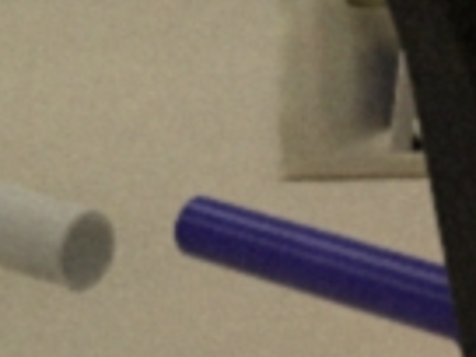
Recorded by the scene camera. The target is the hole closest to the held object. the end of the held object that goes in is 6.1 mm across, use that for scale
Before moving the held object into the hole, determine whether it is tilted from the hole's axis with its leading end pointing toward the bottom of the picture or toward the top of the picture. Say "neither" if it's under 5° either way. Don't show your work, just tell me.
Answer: neither

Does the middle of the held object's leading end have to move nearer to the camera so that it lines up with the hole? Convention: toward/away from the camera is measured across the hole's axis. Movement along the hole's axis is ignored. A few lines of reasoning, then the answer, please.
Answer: Leading end at (197, 226), hole at (85, 251)
Gap along the axis ≈ 15.1 mm
Pushed straight in, it lands at (84, 192)
Its miss has a component of 19.2 px nearer to the camera
Scale that way ≈ 6.85 px/mm
Offset = 19.2 / 6.85 = 2.8 mm
Final answer: No

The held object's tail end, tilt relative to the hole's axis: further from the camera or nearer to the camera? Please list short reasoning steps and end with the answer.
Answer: If it were straight, the held object would be seen about 50° from end-on
It's seen about 47° from end-on
Its tail end leans 50 - 47 = 3° nearer to the camera, so its leading end points further from the camera
Final answer: Nearer
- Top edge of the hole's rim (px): (96, 218)
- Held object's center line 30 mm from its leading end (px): (427, 296)
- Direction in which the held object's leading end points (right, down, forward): [-0.73, -0.23, 0.64]
